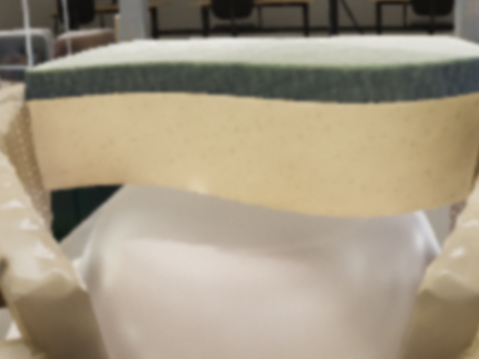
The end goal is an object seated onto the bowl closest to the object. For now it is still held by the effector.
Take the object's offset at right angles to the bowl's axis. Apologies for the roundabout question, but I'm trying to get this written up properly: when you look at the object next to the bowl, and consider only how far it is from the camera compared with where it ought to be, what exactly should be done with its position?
Move it closer to the camera
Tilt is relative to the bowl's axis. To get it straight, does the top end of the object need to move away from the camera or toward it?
Toward
